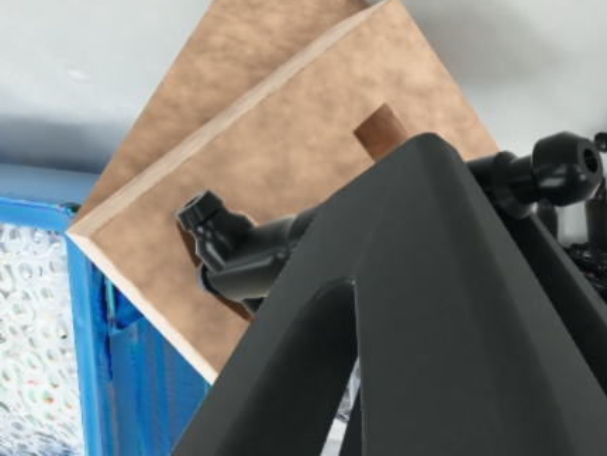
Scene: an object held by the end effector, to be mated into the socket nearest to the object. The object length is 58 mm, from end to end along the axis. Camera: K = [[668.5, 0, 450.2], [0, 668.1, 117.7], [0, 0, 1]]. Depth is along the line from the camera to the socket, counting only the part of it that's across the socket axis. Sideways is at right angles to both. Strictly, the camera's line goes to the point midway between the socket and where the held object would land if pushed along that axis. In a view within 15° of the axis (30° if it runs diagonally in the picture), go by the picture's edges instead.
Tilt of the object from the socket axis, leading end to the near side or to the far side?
Near side

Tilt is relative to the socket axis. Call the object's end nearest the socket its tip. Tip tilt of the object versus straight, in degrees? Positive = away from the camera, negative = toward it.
-9°

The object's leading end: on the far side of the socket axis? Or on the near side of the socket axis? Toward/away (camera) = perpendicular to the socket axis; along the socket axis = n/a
Near side

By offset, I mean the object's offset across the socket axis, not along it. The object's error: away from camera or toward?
Toward the camera.

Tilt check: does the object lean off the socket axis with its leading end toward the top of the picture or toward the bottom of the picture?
Down

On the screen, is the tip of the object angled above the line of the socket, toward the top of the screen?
No
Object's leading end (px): [212, 276]
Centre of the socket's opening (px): [245, 265]
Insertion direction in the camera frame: [-0.58, 0.11, 0.81]
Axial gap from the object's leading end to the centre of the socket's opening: 20.0 mm
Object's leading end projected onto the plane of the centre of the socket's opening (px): [174, 265]
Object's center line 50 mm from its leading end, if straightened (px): [417, 336]
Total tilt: 18 deg
